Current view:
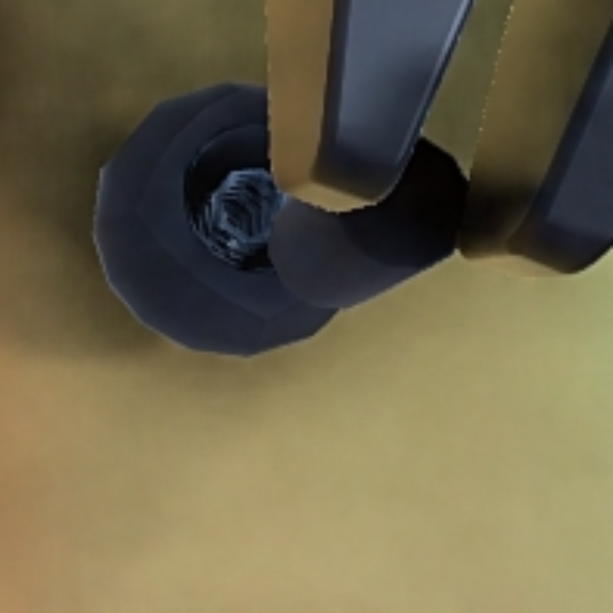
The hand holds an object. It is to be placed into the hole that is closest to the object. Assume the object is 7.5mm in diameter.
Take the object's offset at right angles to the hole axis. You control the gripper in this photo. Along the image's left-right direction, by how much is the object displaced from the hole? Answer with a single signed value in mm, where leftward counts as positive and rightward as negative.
-3 mm
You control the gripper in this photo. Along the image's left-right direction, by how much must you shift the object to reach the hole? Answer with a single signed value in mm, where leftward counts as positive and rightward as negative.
+3 mm
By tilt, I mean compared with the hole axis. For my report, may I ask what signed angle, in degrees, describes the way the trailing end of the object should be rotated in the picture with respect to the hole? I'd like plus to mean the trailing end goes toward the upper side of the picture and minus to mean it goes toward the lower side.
-2°
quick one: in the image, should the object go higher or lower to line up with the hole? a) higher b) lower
a
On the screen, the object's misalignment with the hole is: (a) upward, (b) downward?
(b) downward
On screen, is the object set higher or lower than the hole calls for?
lower
